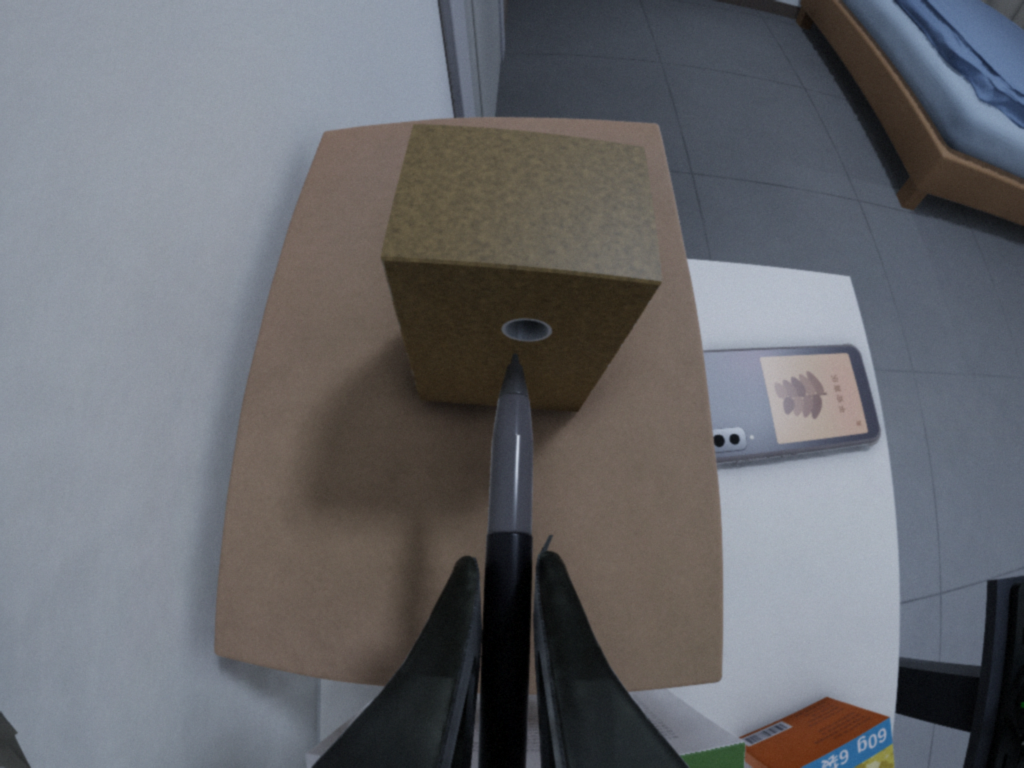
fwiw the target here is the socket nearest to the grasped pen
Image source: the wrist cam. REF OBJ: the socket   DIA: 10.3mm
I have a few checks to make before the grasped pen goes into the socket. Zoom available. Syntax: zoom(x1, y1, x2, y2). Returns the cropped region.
zoom(400, 280, 590, 470)
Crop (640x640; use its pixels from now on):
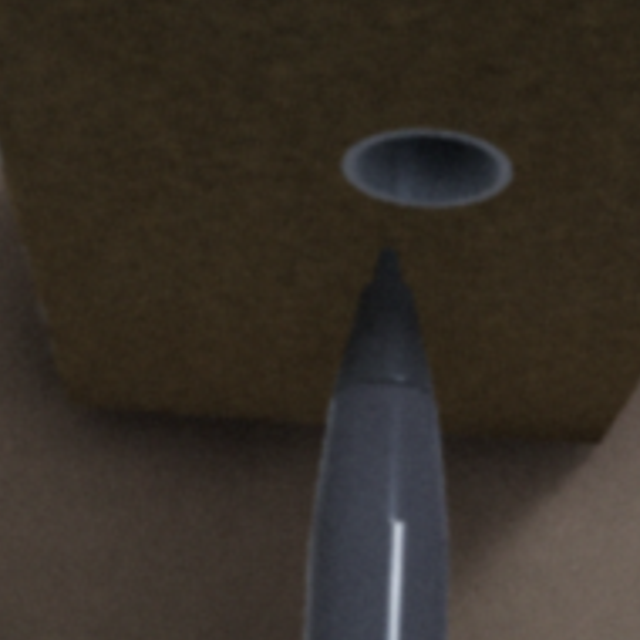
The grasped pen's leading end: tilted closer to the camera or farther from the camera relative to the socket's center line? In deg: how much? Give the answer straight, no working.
Farther, 3.8°
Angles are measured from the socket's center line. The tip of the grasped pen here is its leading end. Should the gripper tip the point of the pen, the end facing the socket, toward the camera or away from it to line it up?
Toward the camera
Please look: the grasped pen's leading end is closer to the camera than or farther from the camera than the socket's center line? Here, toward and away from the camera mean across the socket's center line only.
Farther
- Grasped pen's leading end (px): [388, 247]
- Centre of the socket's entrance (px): [427, 169]
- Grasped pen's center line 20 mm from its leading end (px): [380, 513]
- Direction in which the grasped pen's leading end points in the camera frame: [0.03, -0.91, 0.42]
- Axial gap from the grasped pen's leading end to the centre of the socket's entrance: 4.3 mm
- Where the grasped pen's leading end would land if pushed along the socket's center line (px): [391, 193]
